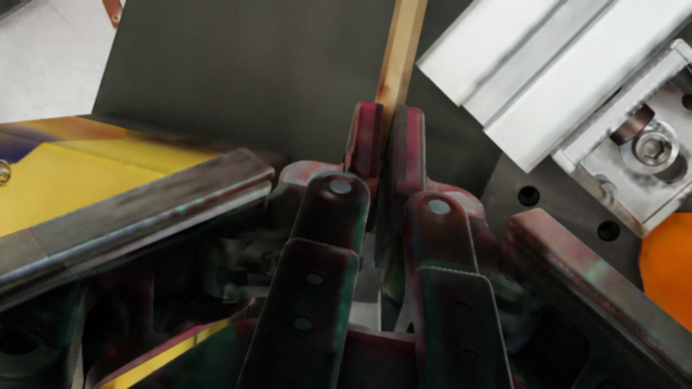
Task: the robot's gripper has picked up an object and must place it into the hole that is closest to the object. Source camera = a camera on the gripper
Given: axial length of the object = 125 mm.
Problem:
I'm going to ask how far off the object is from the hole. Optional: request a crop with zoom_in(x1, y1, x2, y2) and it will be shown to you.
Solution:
zoom_in(310, 200, 410, 300)
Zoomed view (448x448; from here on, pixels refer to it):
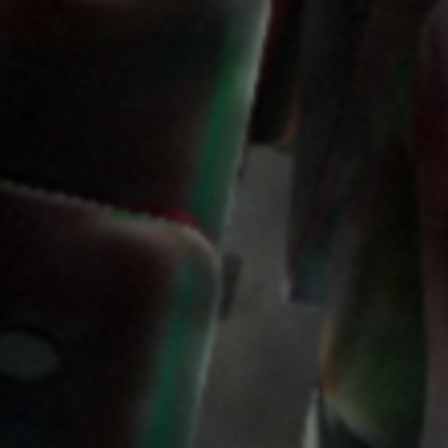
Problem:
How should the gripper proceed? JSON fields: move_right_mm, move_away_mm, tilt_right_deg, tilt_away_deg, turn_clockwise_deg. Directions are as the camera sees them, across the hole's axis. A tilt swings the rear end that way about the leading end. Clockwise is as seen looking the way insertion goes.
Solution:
{"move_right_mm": 0.1, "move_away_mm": -8.6, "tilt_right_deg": 2, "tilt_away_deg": -16, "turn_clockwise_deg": 0}
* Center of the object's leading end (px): (232, 132)
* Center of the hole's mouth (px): (195, 278)
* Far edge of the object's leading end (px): (237, 118)
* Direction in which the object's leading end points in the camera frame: [-0.20, 0.96, 0.21]
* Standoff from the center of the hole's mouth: 5 mm
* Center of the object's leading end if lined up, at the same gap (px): (214, 208)
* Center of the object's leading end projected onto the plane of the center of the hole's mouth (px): (214, 200)
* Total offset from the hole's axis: 9 mm
